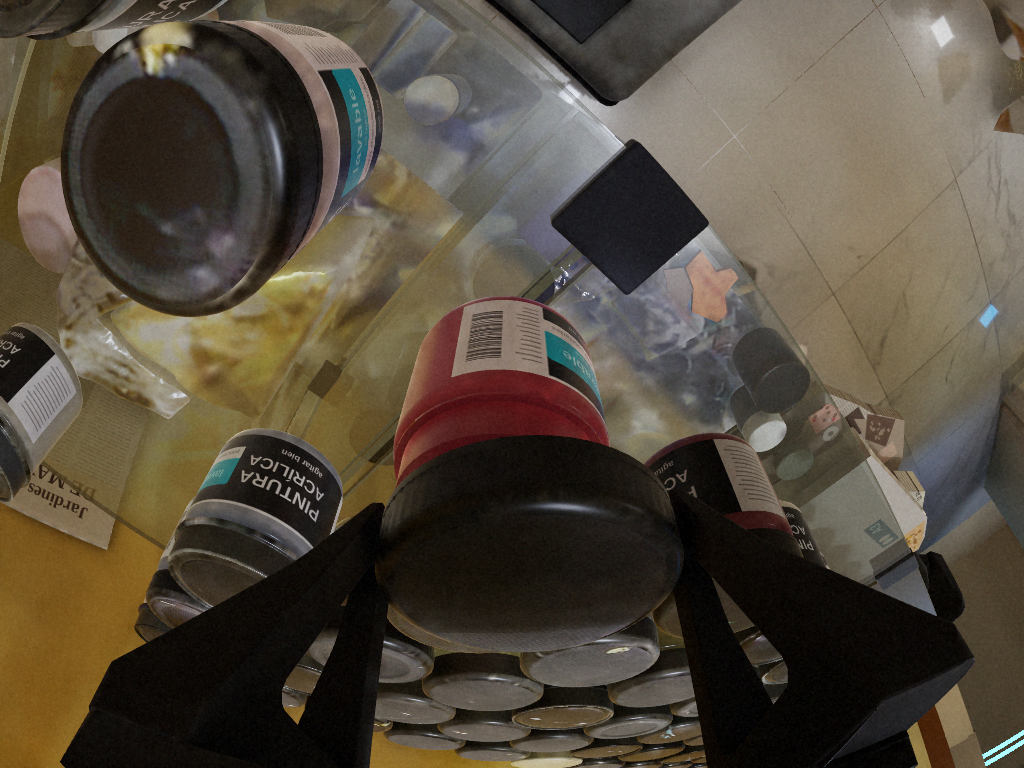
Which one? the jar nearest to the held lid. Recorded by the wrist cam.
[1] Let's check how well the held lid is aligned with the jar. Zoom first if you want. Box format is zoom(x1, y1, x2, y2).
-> zoom(260, 180, 780, 700)
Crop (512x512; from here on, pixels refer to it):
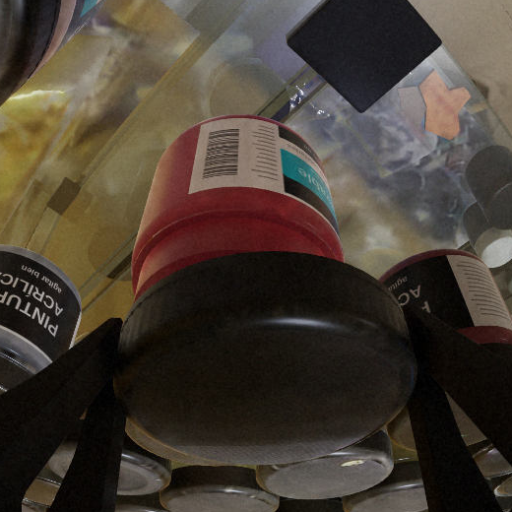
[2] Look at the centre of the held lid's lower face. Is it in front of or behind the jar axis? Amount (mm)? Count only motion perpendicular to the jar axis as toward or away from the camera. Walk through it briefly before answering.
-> Leading end at (264, 357), jar at (236, 326)
Gap along the axis ≈ 21.0 mm
Pushed straight on, it lands at (262, 293)
Its miss has a component of 32.9 px toward the viewer
Scale that way ≈ 2.3 px/mm
Offset = 32.9 / 2.3 = 14.3 mm
Answer: 14.3 mm in front
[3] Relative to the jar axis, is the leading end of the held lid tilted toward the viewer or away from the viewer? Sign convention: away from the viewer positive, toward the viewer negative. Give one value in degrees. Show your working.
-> If it were straight, the held lid would be seen about 55° from end-on
It's seen about 54° from end-on
Its tail end leans 55 - 54 = 1° toward the viewer, so its leading end points away from the viewer
Answer: 1
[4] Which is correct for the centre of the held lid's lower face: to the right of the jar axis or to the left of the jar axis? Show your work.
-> Leading end at (264, 357), jar at (236, 326)
Gap along the axis ≈ 21.0 mm
Pushed straight on, it lands at (262, 293)
Its miss has a component of 26.4 px to the right
Scale that way ≈ 3.57 px/mm
Offset = 26.4 / 3.57 = 7.4 mm
Answer: right
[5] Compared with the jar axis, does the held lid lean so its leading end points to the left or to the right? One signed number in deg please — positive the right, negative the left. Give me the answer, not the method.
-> -1
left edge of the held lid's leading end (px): (122, 356)
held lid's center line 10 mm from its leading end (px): (266, 392)
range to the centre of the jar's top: 14.3 cm
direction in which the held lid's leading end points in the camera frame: [-0.02, -0.59, 0.81]
